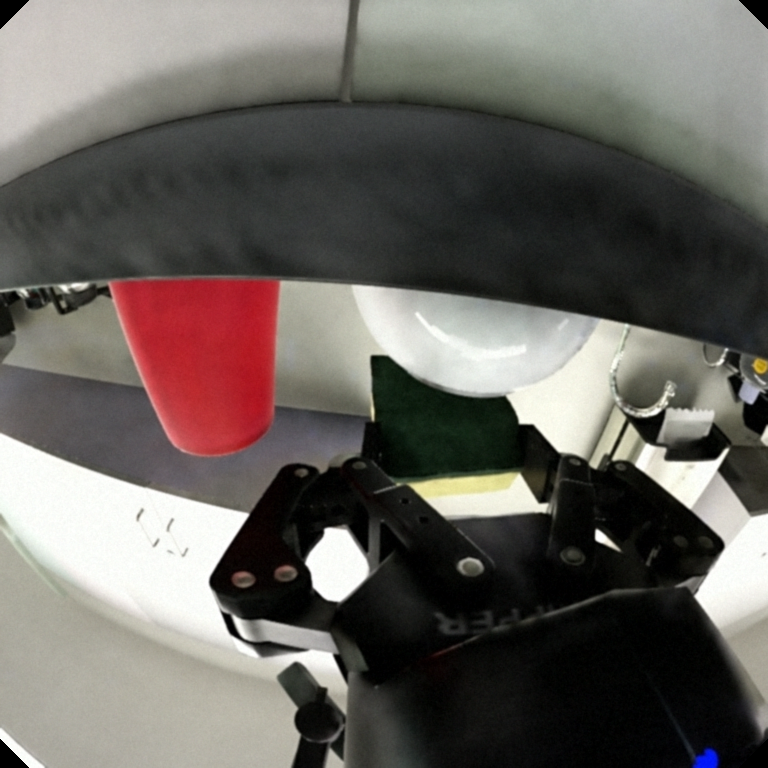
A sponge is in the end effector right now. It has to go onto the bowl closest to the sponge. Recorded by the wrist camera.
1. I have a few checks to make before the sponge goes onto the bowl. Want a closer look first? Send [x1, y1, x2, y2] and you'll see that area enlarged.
[290, 300, 590, 600]
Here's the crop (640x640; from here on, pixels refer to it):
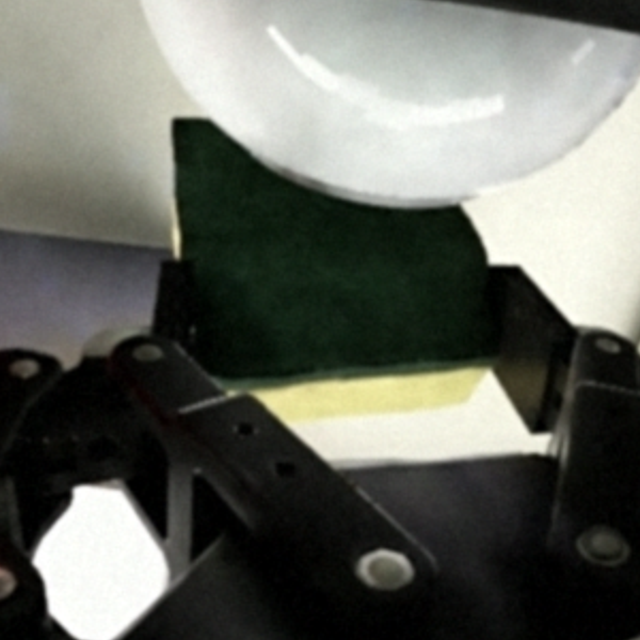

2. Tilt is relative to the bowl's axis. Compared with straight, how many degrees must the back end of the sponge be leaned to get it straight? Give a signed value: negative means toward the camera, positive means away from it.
-16.1°

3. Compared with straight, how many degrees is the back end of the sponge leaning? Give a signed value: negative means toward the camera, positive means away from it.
+16.1°

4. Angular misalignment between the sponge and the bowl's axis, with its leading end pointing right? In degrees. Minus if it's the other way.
2.6

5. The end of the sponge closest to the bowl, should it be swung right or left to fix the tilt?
It should be swung left.

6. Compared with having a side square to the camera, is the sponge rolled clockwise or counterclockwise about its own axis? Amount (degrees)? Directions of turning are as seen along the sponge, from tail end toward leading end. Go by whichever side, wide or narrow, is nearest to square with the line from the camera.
clockwise, 21.3°

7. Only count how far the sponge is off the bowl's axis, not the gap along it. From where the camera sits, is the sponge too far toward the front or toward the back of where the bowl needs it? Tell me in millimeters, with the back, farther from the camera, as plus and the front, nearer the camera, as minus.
-10 mm

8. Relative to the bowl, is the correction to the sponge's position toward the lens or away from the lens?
Away from the lens

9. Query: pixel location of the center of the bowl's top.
(369, 135)

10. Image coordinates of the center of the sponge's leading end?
(332, 222)

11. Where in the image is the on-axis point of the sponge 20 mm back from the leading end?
(318, 274)

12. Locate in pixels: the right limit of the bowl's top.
(503, 161)

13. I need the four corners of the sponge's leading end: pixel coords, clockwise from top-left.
(170, 112), (430, 112), (524, 354), (187, 378)

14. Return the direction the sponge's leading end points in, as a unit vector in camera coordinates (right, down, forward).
[0.04, -0.70, -0.71]

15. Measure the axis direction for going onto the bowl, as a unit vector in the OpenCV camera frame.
[0.07, -0.87, -0.49]

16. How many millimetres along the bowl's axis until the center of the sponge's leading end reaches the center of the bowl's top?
19 mm

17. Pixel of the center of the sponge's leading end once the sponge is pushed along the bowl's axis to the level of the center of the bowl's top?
(345, 149)

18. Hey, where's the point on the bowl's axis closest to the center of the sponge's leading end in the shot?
(355, 204)

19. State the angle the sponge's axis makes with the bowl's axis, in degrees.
16.3°
